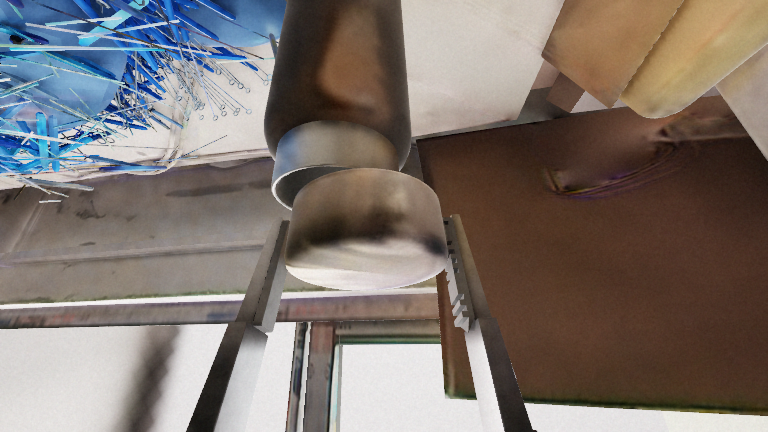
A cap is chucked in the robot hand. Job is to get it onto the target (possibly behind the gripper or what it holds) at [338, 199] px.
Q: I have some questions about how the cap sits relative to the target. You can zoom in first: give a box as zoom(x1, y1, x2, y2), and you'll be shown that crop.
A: zoom(190, 80, 500, 390)
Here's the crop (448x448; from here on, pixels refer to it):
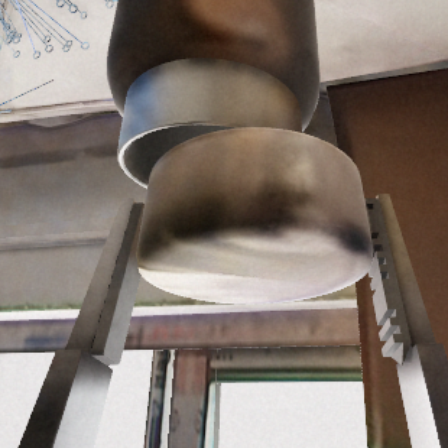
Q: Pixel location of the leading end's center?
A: x=256, y=196
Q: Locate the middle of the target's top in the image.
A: x=214, y=172
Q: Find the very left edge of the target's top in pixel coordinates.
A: x=119, y=169
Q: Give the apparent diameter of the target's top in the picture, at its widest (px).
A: 187
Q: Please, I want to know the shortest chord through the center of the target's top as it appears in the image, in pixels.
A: 82
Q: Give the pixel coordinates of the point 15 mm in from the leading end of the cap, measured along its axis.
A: x=257, y=237
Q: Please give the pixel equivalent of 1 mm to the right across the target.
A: 3.1
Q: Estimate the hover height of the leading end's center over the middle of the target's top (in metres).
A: 0.007
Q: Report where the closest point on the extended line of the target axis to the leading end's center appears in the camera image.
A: x=213, y=193
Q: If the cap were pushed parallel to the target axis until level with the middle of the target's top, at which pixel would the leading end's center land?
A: x=256, y=176
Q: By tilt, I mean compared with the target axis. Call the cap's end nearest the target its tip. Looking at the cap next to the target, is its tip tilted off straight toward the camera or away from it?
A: Its tip is tilted off away from the camera.
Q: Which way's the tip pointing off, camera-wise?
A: Away from the camera.
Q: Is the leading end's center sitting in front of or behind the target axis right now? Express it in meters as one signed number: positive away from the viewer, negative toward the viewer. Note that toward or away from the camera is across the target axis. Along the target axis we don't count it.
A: 0.002
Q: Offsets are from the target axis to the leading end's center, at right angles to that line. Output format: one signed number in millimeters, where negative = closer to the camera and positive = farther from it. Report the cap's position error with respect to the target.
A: 2
